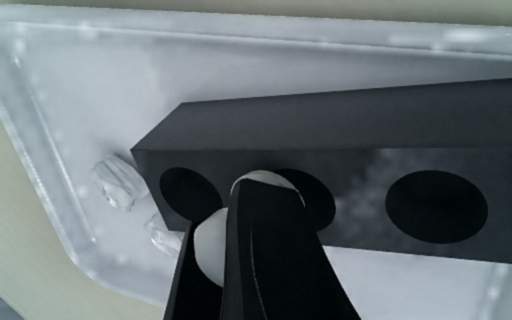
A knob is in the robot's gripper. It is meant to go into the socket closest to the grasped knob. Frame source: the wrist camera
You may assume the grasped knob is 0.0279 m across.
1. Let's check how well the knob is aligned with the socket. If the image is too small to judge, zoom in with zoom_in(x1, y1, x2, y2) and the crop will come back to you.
zoom_in(190, 110, 390, 310)
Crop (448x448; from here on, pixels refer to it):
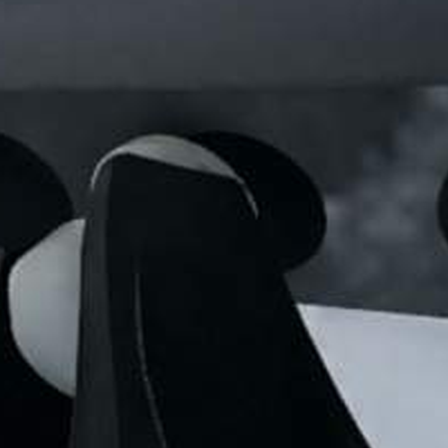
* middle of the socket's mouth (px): (236, 206)
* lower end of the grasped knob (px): (181, 206)
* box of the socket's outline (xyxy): [151, 131, 326, 274]
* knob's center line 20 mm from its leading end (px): (118, 288)
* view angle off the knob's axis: 47 degrees
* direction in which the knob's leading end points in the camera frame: [0.47, -0.51, 0.72]
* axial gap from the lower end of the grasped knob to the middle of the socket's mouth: 3.6 mm
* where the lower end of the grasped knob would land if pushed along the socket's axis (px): (189, 191)
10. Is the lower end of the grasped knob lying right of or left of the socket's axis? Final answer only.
left
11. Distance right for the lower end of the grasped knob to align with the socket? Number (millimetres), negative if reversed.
7.5
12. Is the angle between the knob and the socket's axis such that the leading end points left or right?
right
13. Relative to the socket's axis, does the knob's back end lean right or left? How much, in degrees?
6 degrees left
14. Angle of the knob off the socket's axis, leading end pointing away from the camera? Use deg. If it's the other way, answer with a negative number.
0
